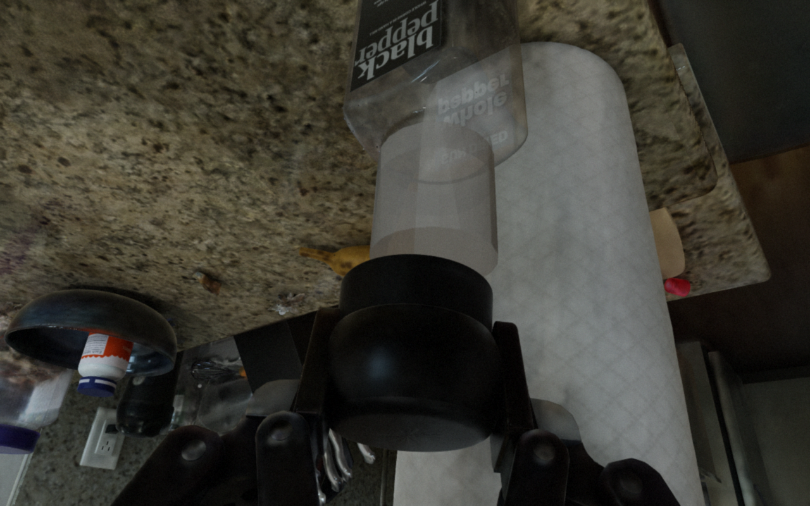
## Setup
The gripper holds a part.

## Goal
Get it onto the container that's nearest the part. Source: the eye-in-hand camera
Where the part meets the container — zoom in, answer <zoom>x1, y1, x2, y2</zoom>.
<zoom>290, 150, 590, 450</zoom>
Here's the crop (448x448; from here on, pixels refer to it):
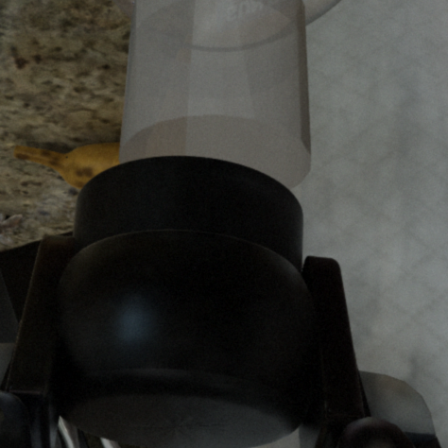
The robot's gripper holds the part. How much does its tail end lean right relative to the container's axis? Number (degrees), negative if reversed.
-1
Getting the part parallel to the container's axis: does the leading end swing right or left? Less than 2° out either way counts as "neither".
neither
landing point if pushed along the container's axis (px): (190, 164)
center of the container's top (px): (214, 165)
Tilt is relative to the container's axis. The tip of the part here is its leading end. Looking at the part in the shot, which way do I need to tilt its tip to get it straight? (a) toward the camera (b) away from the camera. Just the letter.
a
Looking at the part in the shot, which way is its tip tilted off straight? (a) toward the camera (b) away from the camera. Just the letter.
b
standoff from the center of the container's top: 12.5 mm
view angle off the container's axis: 62°
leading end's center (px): (188, 216)
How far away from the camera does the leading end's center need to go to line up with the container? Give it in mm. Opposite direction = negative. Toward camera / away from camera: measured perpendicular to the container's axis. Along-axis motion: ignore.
0.2
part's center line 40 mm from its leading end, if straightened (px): (180, 412)
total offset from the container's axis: 5.1 mm
